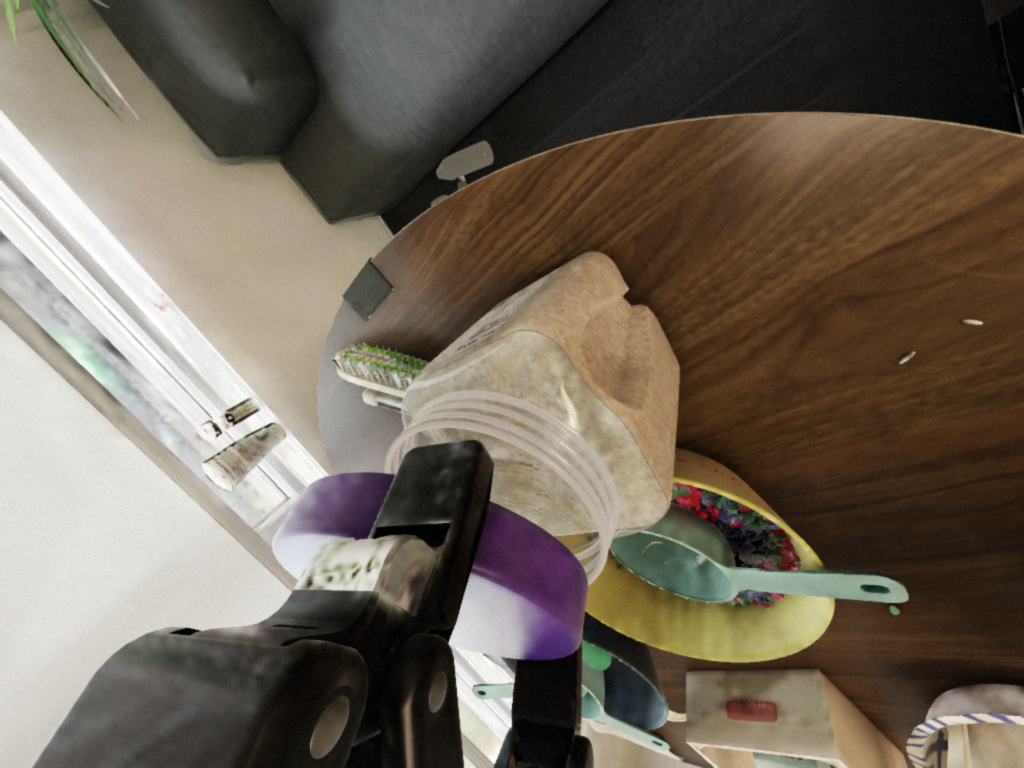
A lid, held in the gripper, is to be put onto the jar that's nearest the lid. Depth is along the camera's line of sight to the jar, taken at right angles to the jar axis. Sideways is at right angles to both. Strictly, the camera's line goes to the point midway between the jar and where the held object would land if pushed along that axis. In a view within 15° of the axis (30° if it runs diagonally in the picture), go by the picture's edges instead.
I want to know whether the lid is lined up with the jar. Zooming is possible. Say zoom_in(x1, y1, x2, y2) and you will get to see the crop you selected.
zoom_in(220, 290, 670, 740)
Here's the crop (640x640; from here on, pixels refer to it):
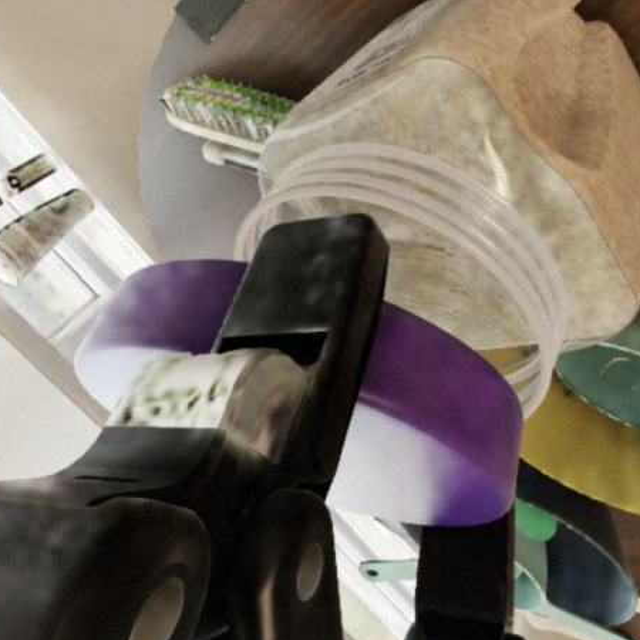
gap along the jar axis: 17.6 mm

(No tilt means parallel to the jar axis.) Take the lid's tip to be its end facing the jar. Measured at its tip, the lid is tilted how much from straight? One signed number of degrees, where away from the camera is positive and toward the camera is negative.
-7°

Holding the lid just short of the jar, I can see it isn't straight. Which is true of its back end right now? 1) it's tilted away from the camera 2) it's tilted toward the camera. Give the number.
1
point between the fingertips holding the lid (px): (427, 302)
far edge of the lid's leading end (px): (285, 426)
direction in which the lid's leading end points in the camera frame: [0.23, -0.68, 0.70]
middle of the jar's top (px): (376, 329)

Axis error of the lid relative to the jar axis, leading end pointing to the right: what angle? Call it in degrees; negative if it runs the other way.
-12
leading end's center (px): (313, 376)
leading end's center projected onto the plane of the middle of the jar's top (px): (349, 317)
